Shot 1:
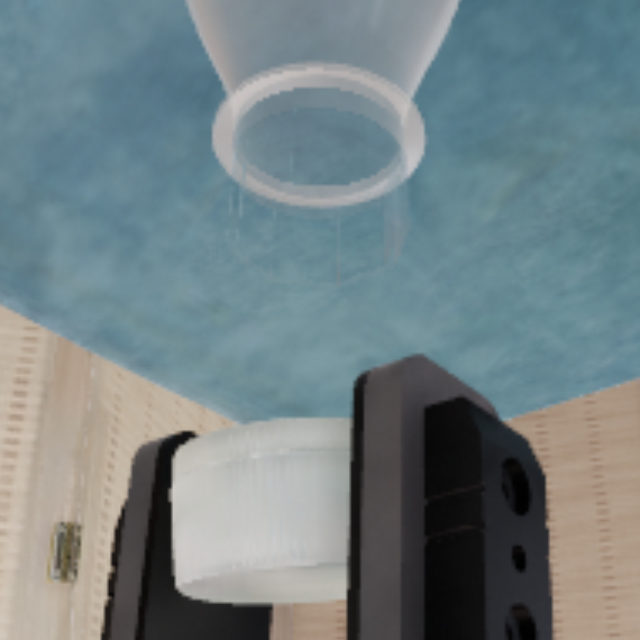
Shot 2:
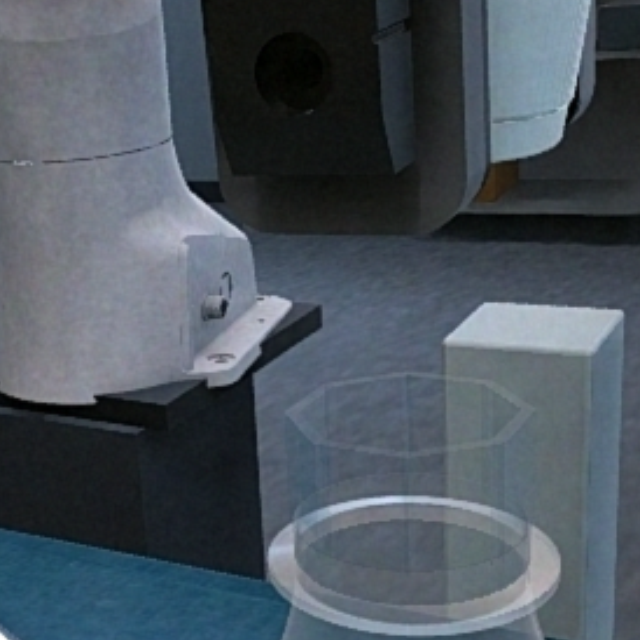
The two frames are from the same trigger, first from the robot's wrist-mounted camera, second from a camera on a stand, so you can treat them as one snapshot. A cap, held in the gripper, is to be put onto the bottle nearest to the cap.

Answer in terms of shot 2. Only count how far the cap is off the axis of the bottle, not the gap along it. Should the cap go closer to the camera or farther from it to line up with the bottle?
Farther
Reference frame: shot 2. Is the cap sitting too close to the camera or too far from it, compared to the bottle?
Too close
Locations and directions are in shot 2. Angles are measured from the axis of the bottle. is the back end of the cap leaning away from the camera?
no
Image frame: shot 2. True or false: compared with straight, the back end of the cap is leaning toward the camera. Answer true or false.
true
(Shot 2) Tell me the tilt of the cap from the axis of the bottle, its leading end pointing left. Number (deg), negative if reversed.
8
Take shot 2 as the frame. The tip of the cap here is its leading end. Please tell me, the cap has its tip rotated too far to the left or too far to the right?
Too far to the left.
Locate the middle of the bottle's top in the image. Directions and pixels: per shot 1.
(315, 238)
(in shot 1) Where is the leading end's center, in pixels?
(297, 454)
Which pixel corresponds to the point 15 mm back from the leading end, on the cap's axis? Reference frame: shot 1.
(305, 574)
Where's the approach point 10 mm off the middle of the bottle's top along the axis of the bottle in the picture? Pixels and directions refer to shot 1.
(313, 301)
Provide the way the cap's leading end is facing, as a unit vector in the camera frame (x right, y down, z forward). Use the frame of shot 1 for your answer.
[-0.08, -0.91, 0.40]
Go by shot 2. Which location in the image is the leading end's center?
(395, 124)
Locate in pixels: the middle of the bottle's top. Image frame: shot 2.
(406, 410)
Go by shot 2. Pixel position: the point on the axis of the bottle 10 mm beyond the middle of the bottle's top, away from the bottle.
(404, 322)
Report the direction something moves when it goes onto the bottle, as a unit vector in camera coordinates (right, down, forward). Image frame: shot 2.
[0.11, 0.94, 0.32]
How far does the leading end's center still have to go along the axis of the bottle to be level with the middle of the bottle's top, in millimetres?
31.1 mm
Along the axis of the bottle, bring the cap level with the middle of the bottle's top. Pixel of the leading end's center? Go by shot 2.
(402, 418)
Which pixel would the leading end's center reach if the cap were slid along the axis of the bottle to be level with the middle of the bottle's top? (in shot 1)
(304, 246)
